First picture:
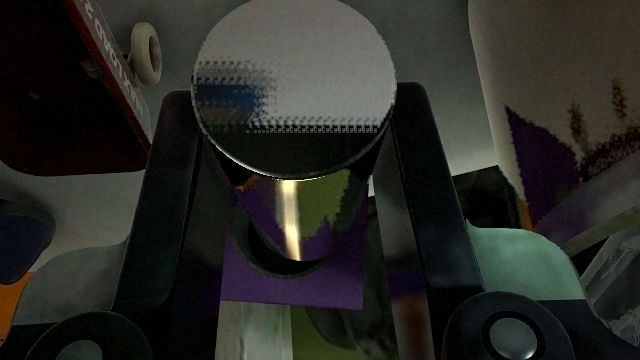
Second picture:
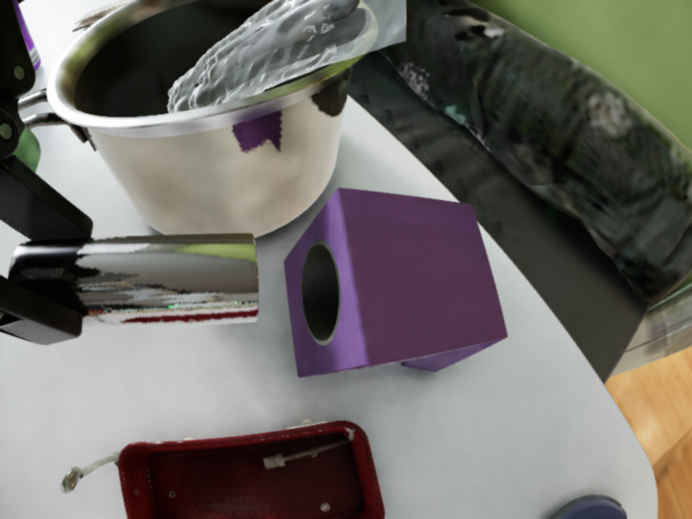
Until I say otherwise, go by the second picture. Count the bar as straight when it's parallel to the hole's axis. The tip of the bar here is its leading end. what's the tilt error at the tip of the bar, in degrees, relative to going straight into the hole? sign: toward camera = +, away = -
+4.5°
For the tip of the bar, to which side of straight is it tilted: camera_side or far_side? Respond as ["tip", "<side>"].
["tip", "camera_side"]
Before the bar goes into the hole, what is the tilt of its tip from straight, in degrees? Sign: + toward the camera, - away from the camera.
+4.5°
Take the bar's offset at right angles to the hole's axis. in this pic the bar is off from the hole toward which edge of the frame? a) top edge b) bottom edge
a
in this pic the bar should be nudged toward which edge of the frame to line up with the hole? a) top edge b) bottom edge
b
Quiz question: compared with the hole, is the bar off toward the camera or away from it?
Away from it
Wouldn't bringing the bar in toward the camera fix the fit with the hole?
Yes
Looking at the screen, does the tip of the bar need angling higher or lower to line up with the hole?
Lower
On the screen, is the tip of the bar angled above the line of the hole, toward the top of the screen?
Yes
